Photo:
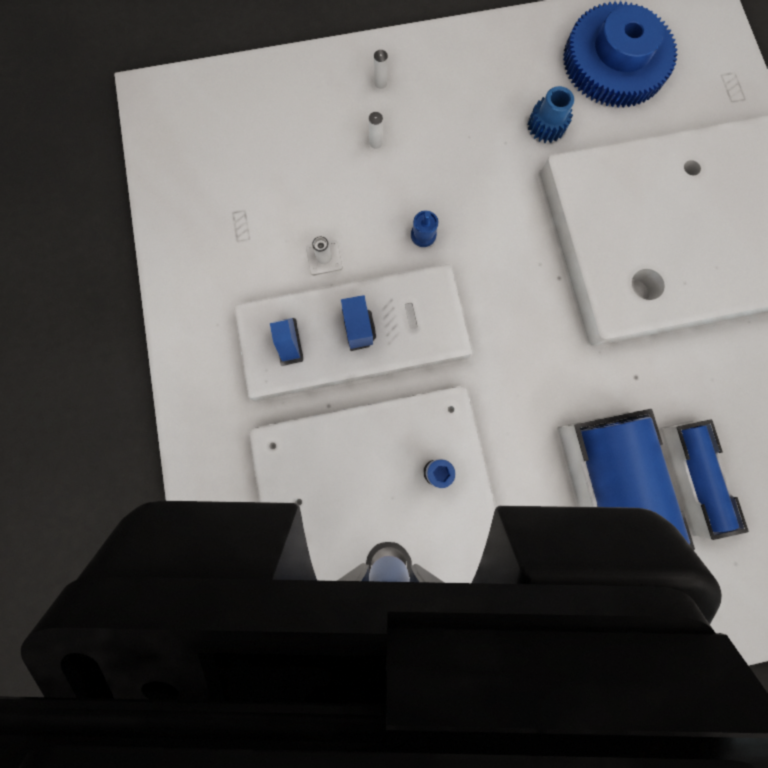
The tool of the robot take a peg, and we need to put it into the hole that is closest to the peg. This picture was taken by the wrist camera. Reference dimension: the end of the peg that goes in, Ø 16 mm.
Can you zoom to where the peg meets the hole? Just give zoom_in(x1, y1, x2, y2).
zoom_in(330, 510, 450, 630)
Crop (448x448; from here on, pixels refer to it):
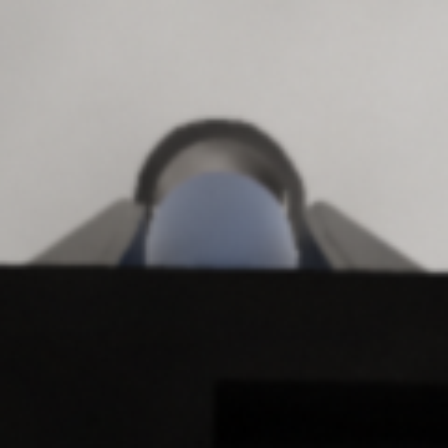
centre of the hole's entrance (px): (220,209)
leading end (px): (219,247)
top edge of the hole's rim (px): (219,138)
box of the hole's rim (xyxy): [152, 139, 287, 281]
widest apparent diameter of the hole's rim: 143 px
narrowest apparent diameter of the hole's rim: 134 px
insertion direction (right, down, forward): [-0.01, 0.17, 0.99]
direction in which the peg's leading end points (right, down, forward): [0.00, 0.19, 0.98]
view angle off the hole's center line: 13 deg
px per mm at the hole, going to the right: 7.9
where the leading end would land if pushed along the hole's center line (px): (215,184)
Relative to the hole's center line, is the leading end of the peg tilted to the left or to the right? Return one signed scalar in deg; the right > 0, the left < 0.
1
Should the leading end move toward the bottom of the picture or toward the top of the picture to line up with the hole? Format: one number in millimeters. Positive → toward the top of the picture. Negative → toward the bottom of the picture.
-3.0
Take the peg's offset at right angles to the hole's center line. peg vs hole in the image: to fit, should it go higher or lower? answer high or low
low
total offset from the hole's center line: 3.1 mm
